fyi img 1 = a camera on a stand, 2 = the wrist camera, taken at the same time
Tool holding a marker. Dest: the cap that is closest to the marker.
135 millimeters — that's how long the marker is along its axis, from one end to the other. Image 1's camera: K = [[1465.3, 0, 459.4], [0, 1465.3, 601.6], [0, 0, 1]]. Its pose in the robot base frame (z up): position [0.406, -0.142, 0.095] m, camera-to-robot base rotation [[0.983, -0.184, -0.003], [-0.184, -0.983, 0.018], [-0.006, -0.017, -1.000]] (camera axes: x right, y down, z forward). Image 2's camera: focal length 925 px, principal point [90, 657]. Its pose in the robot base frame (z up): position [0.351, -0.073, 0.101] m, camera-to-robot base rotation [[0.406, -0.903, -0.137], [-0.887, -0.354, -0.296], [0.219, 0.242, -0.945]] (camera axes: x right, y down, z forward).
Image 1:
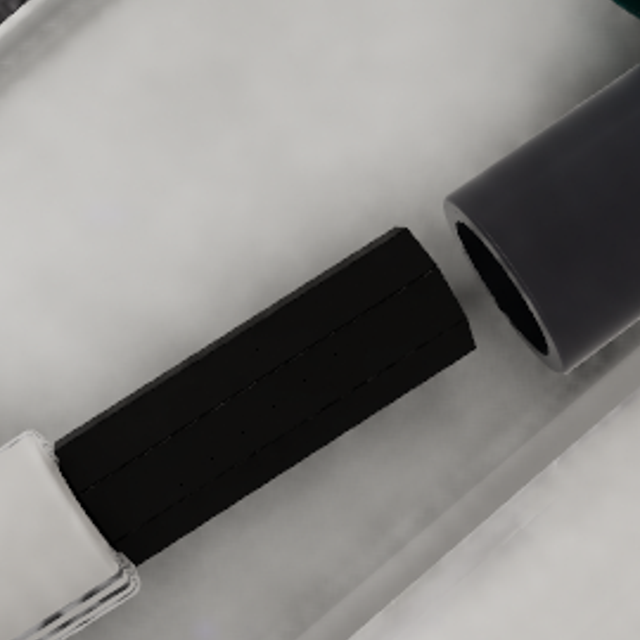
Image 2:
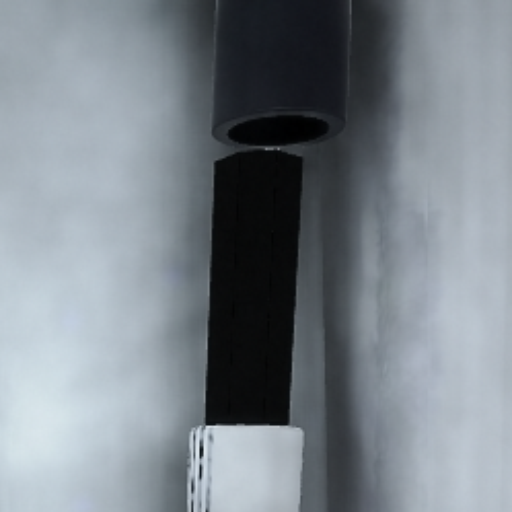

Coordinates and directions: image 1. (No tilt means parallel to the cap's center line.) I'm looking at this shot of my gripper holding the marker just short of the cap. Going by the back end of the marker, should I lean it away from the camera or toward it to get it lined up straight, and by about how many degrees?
Away from the camera, 3°
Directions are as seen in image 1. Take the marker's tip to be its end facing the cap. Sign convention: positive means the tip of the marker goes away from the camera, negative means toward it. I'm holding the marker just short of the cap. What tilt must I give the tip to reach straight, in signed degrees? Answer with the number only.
-3
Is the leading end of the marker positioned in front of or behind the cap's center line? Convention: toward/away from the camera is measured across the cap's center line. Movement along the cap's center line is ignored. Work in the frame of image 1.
In front
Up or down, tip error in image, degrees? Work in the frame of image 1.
Down 3°
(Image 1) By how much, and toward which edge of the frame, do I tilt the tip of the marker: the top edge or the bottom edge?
3° toward the top edge
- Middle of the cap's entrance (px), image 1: [505, 286]
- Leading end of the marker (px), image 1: [436, 287]
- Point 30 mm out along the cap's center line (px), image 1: [248, 470]
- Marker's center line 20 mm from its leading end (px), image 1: [256, 401]
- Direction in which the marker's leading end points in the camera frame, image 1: [0.83, -0.55, 0.07]
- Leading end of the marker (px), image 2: [258, 165]
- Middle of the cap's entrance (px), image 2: [278, 128]
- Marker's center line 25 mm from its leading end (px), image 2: [250, 340]
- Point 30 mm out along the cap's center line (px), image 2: [269, 338]
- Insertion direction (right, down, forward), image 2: [-0.01, -0.97, -0.25]
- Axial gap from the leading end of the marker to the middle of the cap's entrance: 5.6 mm
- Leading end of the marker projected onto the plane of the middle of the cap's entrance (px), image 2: [260, 124]
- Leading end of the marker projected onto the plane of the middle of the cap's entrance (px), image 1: [484, 253]
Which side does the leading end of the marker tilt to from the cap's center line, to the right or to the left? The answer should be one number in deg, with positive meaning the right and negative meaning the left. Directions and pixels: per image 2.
1
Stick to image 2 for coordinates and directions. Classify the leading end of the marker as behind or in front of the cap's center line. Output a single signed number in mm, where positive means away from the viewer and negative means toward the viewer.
-2.7
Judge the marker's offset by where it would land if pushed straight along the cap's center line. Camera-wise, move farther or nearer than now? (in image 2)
Farther
